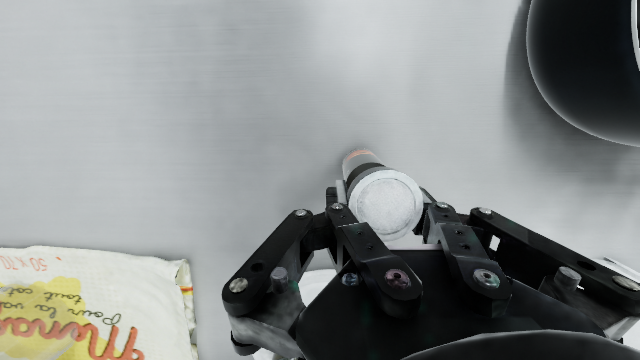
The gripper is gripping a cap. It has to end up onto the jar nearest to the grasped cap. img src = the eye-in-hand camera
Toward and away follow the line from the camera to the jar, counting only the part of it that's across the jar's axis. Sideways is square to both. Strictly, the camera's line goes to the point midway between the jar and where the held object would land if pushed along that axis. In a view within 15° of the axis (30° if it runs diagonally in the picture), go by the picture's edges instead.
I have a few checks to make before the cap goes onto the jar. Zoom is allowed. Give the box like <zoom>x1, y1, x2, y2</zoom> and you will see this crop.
<zoom>310, 110, 460, 260</zoom>
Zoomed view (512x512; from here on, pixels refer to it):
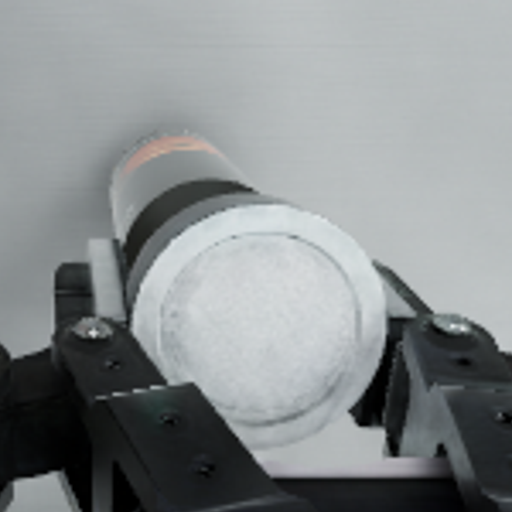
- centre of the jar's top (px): (207, 263)
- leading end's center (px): (239, 308)
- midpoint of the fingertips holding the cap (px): (206, 276)
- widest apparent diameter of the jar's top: 176 px
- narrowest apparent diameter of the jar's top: 164 px
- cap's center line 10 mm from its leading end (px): (255, 326)
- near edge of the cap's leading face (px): (187, 207)
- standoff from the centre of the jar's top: 49.7 mm
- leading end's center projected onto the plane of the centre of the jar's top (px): (201, 236)
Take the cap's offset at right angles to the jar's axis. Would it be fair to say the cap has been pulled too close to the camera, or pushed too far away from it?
pulled
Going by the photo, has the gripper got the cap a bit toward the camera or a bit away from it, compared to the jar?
A bit toward the camera, 6.8 mm.
